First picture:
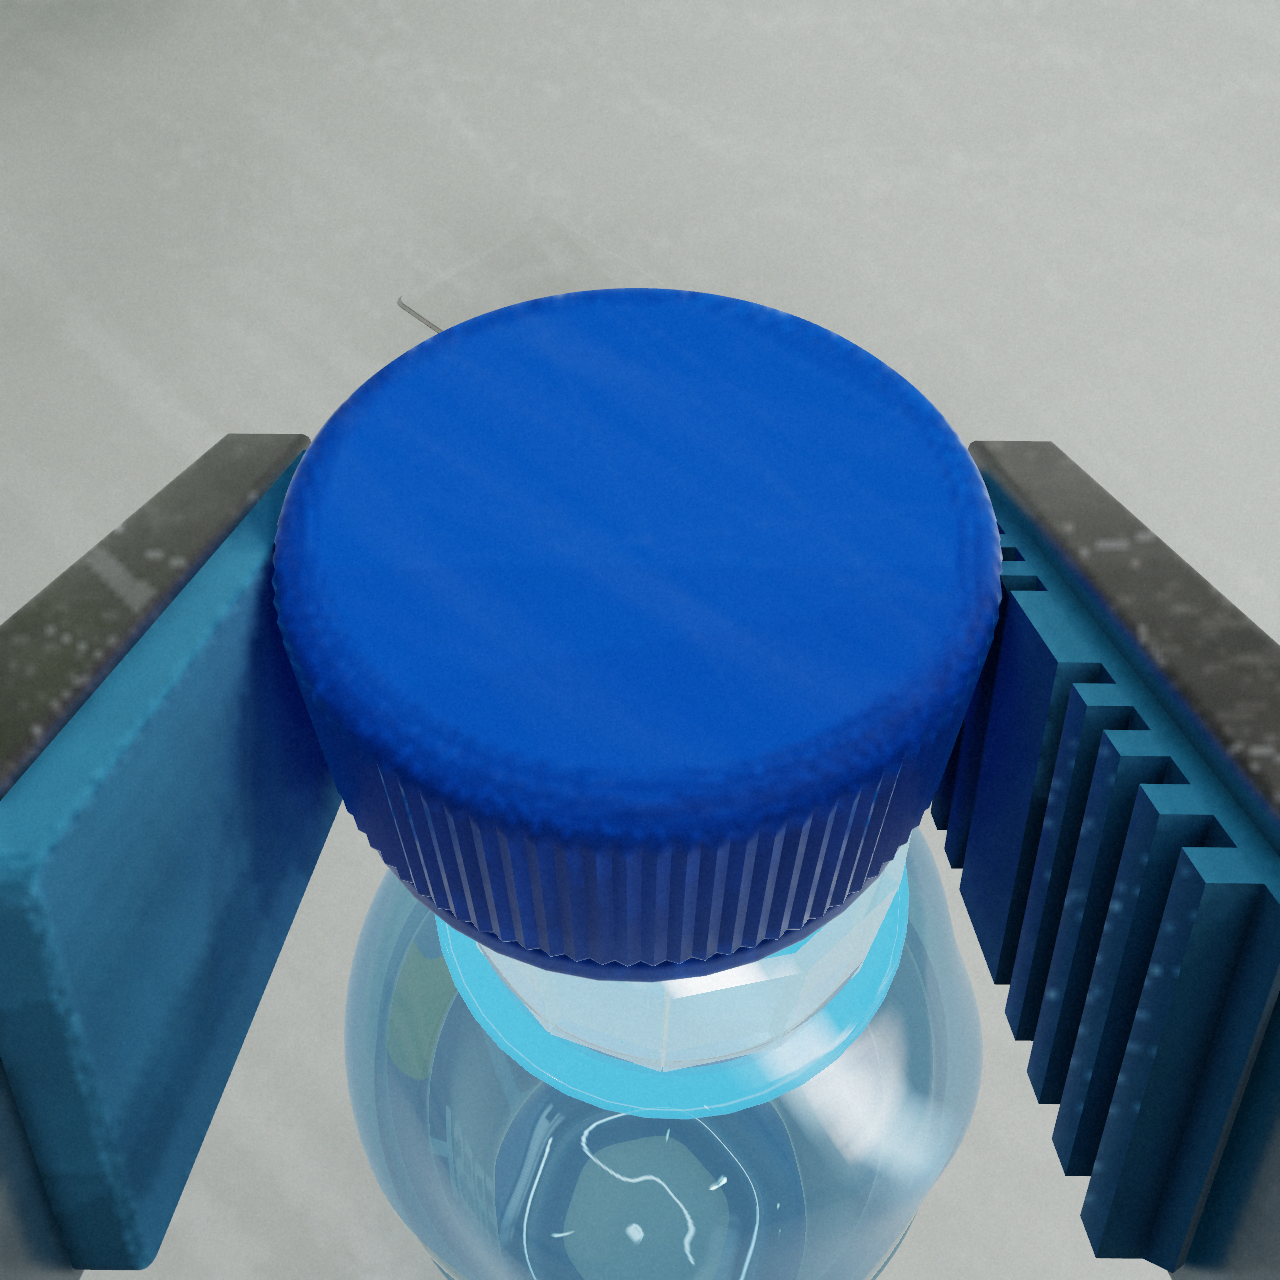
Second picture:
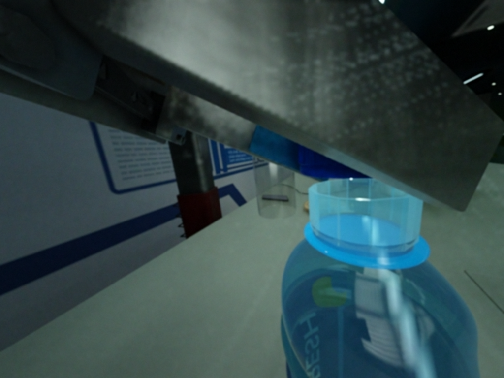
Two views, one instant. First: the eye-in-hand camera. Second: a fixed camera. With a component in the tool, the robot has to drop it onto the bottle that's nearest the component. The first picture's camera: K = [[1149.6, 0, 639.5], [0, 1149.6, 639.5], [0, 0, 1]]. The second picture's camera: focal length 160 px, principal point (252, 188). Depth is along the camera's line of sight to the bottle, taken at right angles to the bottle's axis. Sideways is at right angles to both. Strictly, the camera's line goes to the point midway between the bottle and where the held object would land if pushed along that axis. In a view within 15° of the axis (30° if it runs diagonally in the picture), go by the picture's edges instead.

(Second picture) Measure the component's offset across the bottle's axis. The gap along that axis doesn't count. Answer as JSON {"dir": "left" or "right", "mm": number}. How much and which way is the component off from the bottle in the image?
{"dir": "left", "mm": 2}
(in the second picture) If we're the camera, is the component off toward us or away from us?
away from us
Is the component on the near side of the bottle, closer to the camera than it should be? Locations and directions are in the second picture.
No
